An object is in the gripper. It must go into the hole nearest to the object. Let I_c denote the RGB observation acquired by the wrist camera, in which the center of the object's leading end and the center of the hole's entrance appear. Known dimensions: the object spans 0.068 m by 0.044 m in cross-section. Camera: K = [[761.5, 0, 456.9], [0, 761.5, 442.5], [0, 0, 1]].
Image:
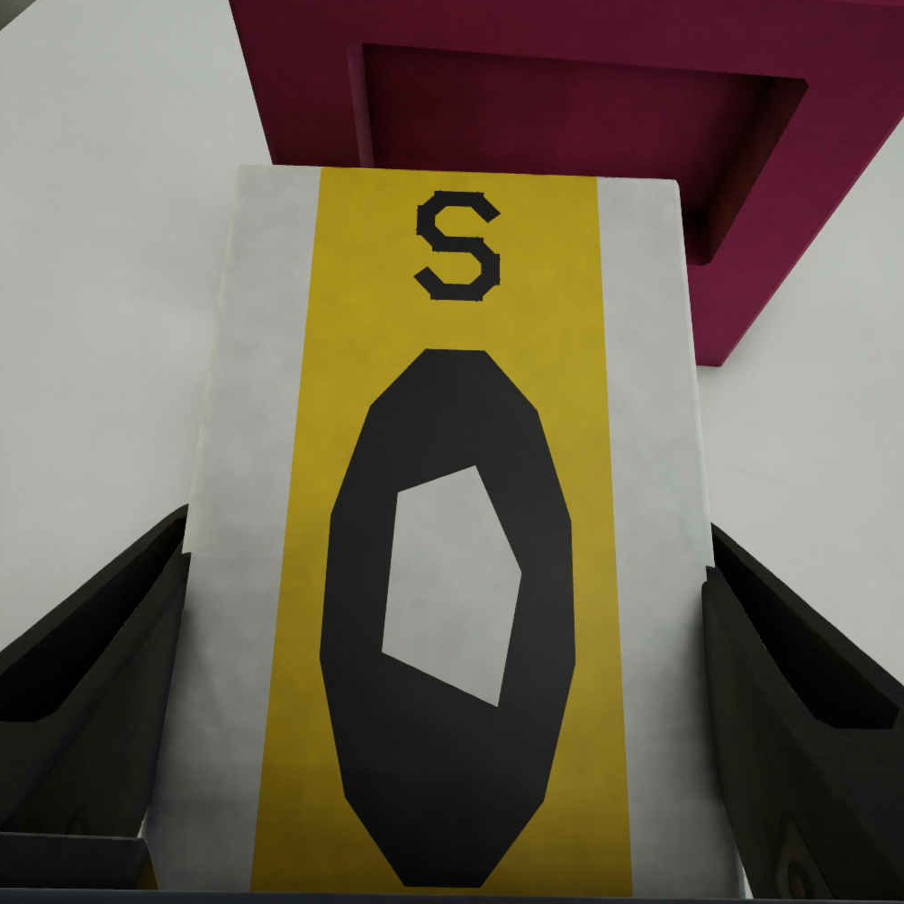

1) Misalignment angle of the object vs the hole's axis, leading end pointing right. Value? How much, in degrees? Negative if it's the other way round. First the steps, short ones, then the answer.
Leading end at [455, 249]
50 mm back along its center line: [449, 520]
If it were straight, that would be at [430, 514]
The difference has a component of 17.7 px right
At about 6.39 px/mm, that's 17.7 / 6.39 = 2.8 mm
Its tail end leans asin(2.8 / 50) = 3° that way, so its leading end points left
So: -3

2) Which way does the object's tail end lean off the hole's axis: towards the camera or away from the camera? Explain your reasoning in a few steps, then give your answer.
If it were straight, the object would be seen about 53° from end-on
It's seen about 56° from end-on
Its tail end leans 56 - 53 = 3° away from the camera, so its leading end points towards the camera
So: away

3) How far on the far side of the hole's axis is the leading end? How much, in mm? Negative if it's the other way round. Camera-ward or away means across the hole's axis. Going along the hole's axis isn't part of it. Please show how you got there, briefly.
Leading end at [455, 249], hole at [555, 171]
Gap along the axis ≈ 15.0 mm
Pushed straight in, it lands at [462, 183]
Its miss has a component of 16.8 px away from the camera
Scale that way ≈ 3.85 px/mm
Offset = 16.8 / 3.85 = 4.4 mm
So: +4.4

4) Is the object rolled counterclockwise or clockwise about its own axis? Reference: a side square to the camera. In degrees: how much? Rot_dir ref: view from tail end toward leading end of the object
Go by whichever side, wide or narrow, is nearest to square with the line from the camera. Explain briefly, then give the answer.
Across its leading end, its midline runs from [266, 242] to [643, 255]
Square to the camera, that would run from [266, 244] to [644, 254]
So it's rolled about 1° clockwise
So: 1° clockwise

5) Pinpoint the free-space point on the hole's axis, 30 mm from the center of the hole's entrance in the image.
[550, 312]

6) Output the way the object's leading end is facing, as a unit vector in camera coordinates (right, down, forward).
[0.02, -0.94, 0.34]

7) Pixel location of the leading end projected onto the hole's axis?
[553, 239]
